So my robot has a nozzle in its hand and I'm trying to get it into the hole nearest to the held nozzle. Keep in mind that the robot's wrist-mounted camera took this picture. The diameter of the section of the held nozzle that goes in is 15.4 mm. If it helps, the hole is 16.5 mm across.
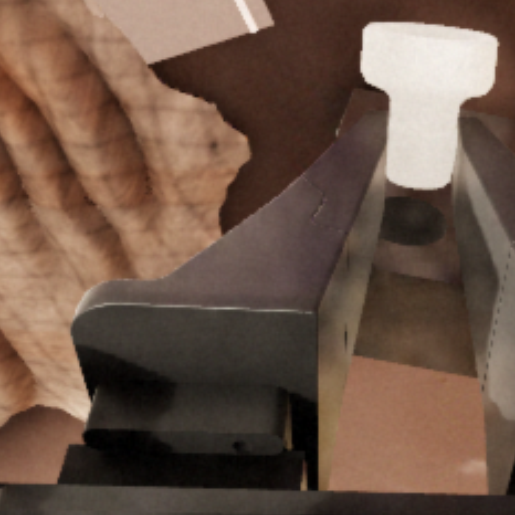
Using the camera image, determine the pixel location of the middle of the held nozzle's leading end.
[417, 180]
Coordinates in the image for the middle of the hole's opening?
[406, 220]
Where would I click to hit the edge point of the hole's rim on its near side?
[401, 244]
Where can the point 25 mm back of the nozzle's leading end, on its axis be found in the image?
[430, 49]
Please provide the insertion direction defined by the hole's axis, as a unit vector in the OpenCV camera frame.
[-0.18, 0.83, 0.53]
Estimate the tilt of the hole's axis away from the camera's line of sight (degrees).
55°
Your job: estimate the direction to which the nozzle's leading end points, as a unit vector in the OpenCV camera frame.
[-0.10, 0.96, 0.27]
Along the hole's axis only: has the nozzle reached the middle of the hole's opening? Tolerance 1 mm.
No
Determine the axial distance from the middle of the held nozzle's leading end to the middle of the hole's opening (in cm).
0.94 cm
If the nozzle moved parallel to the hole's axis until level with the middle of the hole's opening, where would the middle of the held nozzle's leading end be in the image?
[410, 220]
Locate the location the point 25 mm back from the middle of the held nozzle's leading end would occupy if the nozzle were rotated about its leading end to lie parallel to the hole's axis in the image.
[439, 62]
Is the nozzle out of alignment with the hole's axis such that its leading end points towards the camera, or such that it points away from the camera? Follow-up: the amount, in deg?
Towards, 17°
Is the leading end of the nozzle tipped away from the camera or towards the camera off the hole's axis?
Towards
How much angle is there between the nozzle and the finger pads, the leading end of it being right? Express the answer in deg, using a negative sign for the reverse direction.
-1
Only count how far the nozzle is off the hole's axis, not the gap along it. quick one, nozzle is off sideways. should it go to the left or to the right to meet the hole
to the left
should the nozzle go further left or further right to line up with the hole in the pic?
further left
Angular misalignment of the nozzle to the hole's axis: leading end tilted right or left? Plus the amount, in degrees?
Right, 5°
